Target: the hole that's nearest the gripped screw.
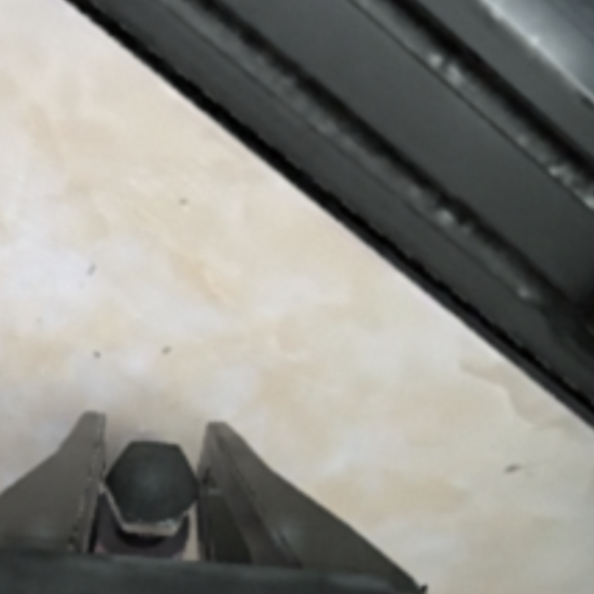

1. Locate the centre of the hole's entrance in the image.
[141, 519]

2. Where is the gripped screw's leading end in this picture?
[147, 517]

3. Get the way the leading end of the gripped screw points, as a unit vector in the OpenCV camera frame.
[-0.02, 0.50, 0.87]

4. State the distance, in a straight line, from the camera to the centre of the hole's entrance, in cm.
22.3 cm

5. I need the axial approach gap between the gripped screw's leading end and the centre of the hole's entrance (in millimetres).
1.9

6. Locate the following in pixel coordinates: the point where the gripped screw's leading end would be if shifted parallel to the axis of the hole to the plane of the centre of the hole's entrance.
[146, 520]

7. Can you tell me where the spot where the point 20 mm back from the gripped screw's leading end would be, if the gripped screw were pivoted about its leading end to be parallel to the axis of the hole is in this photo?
[154, 480]

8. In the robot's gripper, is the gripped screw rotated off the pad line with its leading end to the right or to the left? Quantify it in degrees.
3 degrees right

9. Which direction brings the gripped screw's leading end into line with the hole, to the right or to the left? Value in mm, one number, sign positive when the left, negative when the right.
1.5

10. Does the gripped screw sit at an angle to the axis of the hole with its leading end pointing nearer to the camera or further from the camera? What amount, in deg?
14 degrees further

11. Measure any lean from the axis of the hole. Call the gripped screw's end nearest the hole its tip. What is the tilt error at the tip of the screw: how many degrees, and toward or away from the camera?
14° away from the camera

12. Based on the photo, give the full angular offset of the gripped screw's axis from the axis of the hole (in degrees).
14
